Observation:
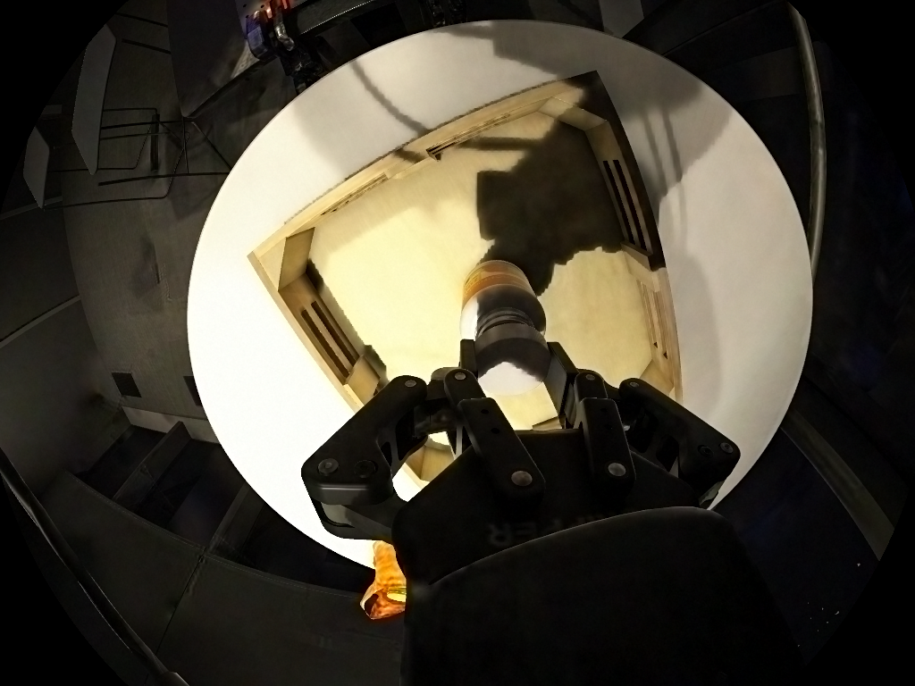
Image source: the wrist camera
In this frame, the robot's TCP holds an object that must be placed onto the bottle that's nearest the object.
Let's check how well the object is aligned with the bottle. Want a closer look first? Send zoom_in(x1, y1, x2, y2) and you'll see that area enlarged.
zoom_in(420, 260, 570, 410)
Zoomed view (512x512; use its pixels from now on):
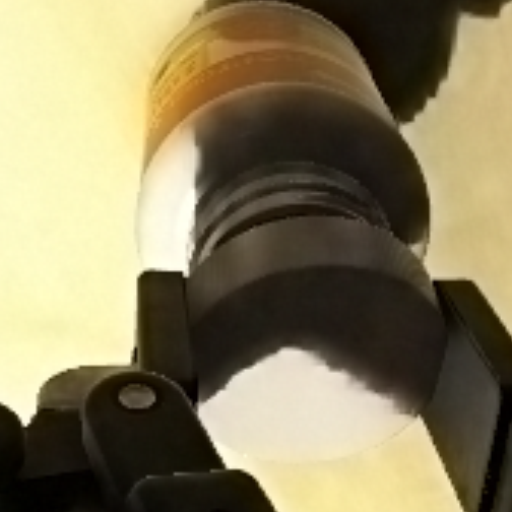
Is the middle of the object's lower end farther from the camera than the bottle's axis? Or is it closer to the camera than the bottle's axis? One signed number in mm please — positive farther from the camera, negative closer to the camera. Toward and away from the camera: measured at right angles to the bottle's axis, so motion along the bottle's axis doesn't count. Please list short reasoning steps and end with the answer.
Leading end at [305, 323], bottle at [298, 298]
Gap along the axis ≈ 17.3 mm
Pushed straight on, it lands at [294, 271]
Its miss has a component of 27.8 px closer to the camera
Scale that way ≈ 5.26 px/mm
Offset = 27.8 / 5.26 = 5.3 mm
Final answer: -5.3
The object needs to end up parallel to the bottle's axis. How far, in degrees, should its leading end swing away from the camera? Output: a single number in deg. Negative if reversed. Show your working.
Leading end at [305, 323]
10 mm back along its center line: [313, 368]
If it were straight, that would be at [312, 357]
The difference has a component of 11.4 px farther from the camera
At about 5.79 px/mm, that's 11.4 / 5.79 = 2.0 mm
Its rear end leans asin(2.0 / 10) = 12° that way, so its leading end points closer to the camera
Final answer: 12
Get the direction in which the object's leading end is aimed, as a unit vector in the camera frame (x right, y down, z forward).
[0.00, -0.63, 0.78]
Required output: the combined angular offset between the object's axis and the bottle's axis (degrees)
11 degrees
